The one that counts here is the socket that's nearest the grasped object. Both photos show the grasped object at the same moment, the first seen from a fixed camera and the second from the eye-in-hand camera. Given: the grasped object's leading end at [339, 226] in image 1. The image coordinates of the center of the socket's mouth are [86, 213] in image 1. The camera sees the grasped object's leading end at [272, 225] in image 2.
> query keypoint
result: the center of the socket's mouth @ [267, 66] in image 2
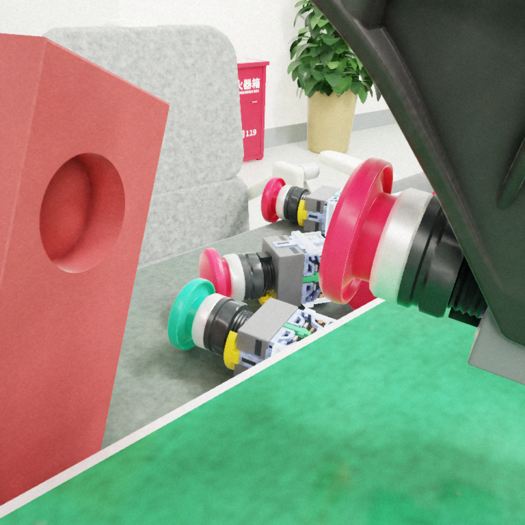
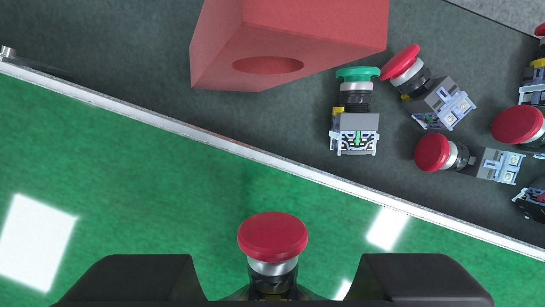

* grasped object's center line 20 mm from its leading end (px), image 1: [413, 249]
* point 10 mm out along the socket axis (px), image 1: [110, 219]
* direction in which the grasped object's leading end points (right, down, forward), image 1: [-0.89, -0.31, 0.33]
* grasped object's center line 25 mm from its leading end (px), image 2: [272, 263]
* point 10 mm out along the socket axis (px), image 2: [268, 85]
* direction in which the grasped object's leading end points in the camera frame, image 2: [-0.01, -0.97, -0.25]
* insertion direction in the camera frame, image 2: [0.00, -0.99, -0.14]
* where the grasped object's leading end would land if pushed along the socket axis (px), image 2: [271, 60]
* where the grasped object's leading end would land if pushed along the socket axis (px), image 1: [86, 175]
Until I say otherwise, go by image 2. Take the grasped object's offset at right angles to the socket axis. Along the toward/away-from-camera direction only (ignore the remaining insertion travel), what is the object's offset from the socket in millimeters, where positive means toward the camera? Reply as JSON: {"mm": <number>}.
{"mm": 12.7}
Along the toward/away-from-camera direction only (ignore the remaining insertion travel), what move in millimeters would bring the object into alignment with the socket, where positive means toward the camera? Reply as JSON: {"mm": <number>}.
{"mm": -12.7}
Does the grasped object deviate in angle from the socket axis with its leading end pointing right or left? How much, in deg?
0°
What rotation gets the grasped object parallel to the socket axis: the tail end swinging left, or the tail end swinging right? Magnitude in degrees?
0°
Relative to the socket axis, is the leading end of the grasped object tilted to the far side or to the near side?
near side
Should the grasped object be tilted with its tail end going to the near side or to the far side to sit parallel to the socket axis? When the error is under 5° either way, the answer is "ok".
near side
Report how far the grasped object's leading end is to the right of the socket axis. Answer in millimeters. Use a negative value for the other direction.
1.9
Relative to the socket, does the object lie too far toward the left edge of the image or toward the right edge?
It lies too far toward the right edge.
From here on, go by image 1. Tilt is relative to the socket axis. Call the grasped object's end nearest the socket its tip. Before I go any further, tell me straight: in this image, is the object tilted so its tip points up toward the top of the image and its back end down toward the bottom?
Yes
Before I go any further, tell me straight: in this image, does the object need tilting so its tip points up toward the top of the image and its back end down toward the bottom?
No
